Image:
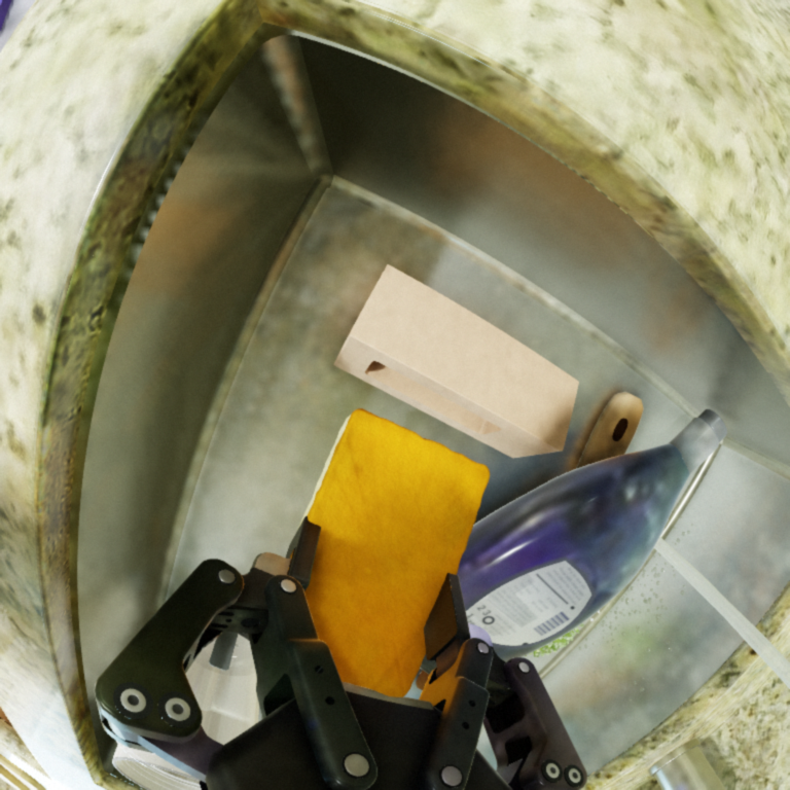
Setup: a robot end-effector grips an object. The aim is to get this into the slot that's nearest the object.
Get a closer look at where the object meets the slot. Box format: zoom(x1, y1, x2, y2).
zoom(180, 310, 640, 770)
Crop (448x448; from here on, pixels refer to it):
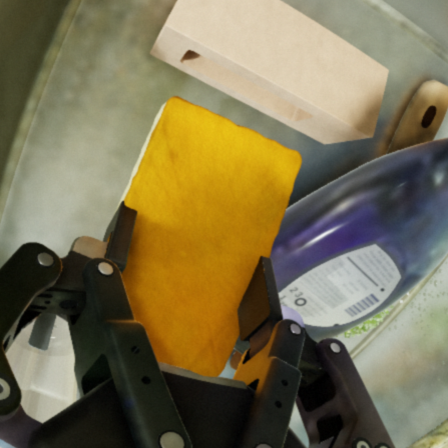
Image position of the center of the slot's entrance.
[246, 88]
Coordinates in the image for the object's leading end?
[235, 126]
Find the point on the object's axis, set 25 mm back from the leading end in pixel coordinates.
[216, 177]
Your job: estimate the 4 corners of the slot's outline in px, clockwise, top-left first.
[188, 48], [315, 116], [294, 121], [178, 61]
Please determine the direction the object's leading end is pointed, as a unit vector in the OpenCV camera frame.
[0.35, -0.87, 0.34]
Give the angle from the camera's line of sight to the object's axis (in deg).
75
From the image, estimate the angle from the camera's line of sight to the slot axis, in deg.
70
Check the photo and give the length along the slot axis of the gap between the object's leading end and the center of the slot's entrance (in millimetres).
22.1
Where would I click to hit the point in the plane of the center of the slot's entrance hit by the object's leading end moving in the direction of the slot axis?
[252, 85]
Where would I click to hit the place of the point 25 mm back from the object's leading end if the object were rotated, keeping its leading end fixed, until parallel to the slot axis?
[215, 176]
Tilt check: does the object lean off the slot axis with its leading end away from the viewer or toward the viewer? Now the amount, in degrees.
1 deg away
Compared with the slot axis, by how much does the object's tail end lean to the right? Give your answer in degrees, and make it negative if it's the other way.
2
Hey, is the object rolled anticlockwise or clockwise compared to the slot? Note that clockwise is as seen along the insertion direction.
Clockwise
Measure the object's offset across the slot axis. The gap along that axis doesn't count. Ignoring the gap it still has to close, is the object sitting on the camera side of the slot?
Yes
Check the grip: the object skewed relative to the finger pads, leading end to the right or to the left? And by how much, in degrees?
1 deg left
